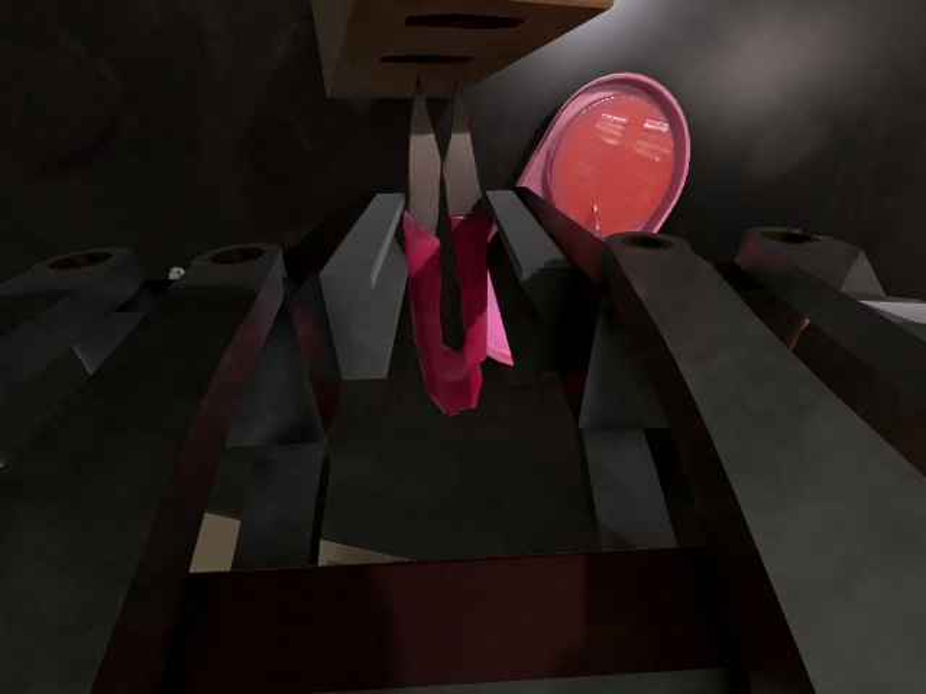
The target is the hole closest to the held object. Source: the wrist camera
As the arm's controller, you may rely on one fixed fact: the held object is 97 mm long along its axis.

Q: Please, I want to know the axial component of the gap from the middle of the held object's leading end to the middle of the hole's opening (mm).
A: 3.0 mm
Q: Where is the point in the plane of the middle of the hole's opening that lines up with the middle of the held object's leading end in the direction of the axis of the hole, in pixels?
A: [435, 61]
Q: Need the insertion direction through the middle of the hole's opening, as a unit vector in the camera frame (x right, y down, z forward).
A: [-0.06, -0.91, -0.41]
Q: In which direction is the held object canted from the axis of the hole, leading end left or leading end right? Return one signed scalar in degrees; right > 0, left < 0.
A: 0.4
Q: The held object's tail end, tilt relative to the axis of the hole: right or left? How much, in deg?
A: left, 0.4 degrees
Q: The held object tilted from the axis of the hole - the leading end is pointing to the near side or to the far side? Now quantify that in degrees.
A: far side, 0.4 degrees
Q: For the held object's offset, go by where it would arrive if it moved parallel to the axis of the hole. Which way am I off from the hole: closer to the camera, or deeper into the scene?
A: Deeper into the scene.
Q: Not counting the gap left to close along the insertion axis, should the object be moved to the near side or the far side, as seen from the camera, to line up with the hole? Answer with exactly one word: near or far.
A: near
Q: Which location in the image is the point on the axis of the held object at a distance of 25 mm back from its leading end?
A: [443, 185]
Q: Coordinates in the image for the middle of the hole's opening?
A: [427, 59]
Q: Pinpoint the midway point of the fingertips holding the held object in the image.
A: [446, 227]
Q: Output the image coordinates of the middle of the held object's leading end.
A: [436, 76]
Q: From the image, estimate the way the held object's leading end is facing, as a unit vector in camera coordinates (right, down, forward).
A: [-0.05, -0.92, -0.40]
